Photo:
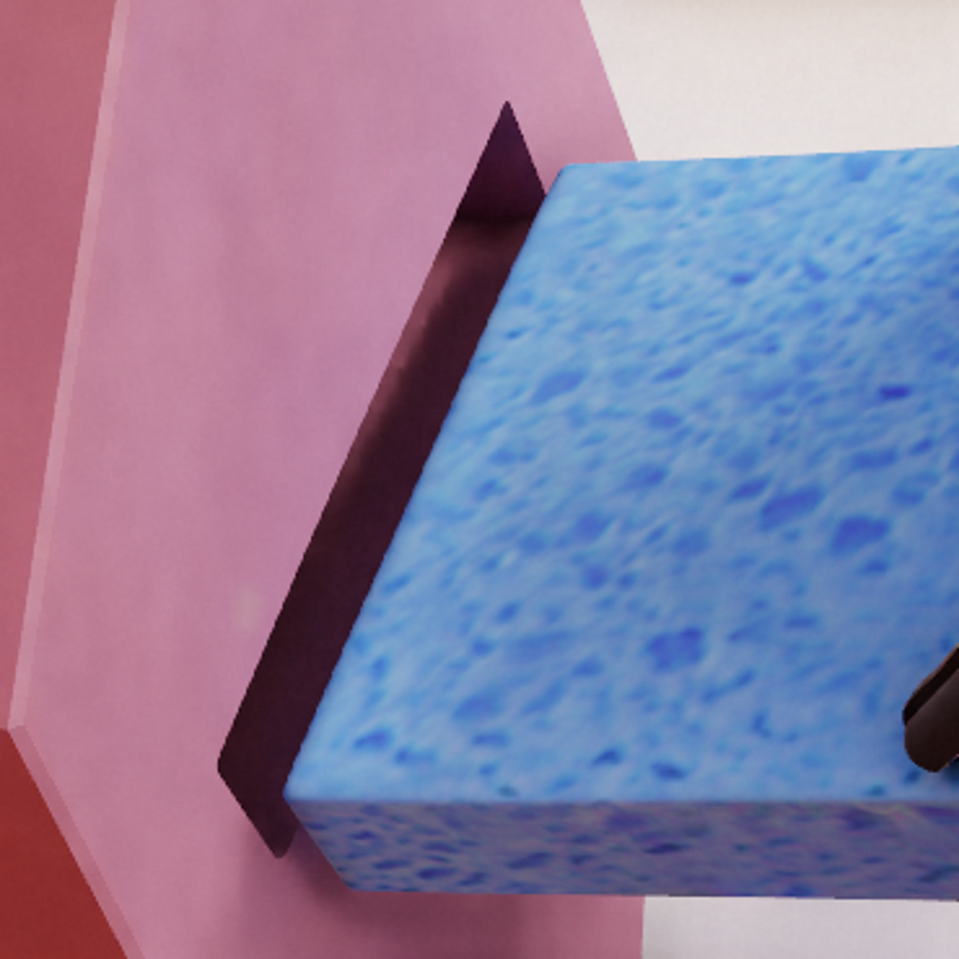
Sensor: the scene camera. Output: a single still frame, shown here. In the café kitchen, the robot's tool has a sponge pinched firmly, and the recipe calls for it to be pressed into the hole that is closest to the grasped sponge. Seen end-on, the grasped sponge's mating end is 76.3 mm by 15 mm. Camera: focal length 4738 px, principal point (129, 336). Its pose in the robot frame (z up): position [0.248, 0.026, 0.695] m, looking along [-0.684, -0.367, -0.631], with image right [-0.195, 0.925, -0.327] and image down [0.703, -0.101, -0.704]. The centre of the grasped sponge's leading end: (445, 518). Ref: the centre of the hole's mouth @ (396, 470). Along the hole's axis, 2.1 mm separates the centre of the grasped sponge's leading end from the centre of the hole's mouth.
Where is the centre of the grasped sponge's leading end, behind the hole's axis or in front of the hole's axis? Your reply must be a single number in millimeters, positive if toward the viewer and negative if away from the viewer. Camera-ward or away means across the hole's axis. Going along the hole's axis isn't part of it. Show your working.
Leading end at (445, 518), hole at (396, 470)
Gap along the axis ≈ 2.1 mm
Pushed straight in, it lands at (422, 517)
Its miss has a component of 28.3 px away from the viewer
Scale that way ≈ 5.03 px/mm
Offset = 28.3 / 5.03 = 5.6 mm
Answer: -5.6

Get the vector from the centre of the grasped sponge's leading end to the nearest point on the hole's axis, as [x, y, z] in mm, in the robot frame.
[0.9, -0.2, 6.8]

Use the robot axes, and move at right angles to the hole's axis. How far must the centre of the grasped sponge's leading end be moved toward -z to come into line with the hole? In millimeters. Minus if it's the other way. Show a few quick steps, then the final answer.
Move toward the bottom of the picture ≈ -3.9 mm, along [0.73, -0.13, -0.67]
Move away from the viewer ≈ -5.6 mm, along [-0.66, 0.11, -0.74]
z: -3.9 × -0.67 + -5.6 × -0.74 = 6.8 mm
Answer: -6.8

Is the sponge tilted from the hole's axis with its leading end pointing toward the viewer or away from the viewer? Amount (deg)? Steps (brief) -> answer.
If it were straight, the sponge would be seen about 65° from end-on
It's seen about 64° from end-on
Its rear end leans 65 - 64 = 1° toward the viewer, so its leading end points away from the viewer
Answer: 1 degree away

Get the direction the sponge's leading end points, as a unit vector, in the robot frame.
[-0.14, -0.99, -0.05]

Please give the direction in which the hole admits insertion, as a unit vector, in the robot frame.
[-0.17, -0.99, 0.00]

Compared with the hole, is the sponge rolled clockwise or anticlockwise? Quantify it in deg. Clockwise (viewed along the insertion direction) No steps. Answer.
2 degrees clockwise

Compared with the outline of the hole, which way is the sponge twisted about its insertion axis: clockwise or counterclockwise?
It's twisted clockwise.

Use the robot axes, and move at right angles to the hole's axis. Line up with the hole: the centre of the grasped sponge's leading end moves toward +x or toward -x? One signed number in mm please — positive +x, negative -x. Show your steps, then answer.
Move toward the bottom of the picture ≈ -3.9 mm, along [0.73, -0.13, -0.67]
Move away from the viewer ≈ -5.6 mm, along [-0.66, 0.11, -0.74]
x: -3.9 × 0.73 + -5.6 × -0.66 = 0.8 mm
Answer: +0.8

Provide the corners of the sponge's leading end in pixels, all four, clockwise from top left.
(546, 163), (594, 284), (336, 905), (275, 783)

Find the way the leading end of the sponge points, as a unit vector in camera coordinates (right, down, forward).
[-0.87, 0.03, 0.49]

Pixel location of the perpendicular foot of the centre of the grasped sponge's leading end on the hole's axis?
(418, 471)

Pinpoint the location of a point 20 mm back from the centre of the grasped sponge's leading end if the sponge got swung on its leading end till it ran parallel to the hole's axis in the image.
(664, 528)
